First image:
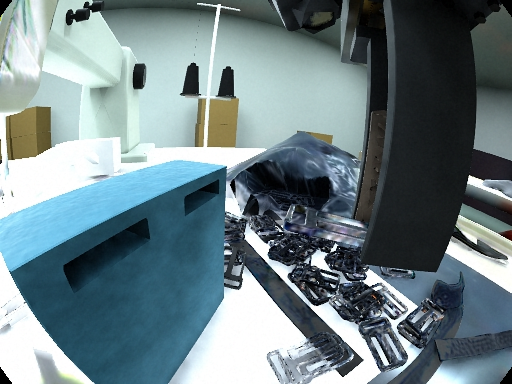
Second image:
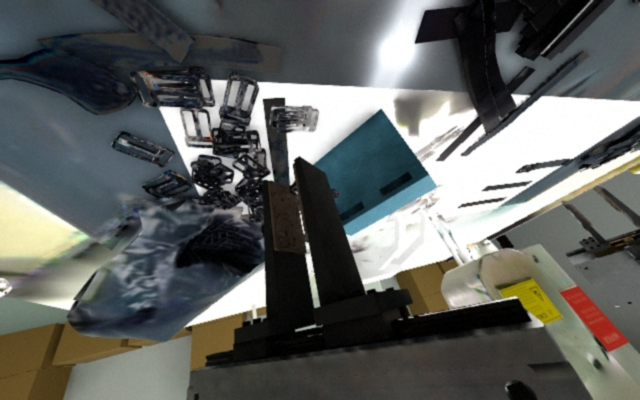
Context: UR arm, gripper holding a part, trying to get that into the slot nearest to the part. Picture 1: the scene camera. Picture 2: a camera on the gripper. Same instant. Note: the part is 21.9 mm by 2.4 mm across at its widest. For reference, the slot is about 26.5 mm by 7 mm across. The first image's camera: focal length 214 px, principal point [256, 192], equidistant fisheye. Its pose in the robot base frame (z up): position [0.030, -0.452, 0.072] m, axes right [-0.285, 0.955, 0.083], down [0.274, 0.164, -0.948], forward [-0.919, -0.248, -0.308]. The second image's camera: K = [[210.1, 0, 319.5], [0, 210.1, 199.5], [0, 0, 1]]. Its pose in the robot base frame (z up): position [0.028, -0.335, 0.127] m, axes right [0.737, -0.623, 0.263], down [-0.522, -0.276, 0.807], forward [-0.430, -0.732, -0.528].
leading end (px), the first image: [287, 214]
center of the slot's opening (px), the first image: [204, 195]
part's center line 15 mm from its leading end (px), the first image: [329, 224]
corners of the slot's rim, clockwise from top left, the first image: [184, 196], [219, 178], [218, 194], [184, 216]
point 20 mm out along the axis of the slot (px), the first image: [254, 204]
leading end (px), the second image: [329, 201]
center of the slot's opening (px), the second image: [350, 212]
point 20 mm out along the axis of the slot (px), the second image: [337, 206]
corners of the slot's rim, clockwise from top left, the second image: [337, 216], [361, 201], [364, 207], [340, 222]
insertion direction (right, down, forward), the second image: [0.62, 0.28, 0.73]
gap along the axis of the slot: 32.1 mm
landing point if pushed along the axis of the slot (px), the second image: [351, 210]
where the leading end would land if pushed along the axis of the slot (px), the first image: [202, 197]

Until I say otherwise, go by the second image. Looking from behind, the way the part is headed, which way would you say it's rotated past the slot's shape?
Clockwise.

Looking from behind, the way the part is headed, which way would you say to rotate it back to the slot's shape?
Counterclockwise.

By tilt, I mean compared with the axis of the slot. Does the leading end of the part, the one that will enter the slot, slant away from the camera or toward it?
toward

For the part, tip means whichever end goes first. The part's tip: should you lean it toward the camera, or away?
away
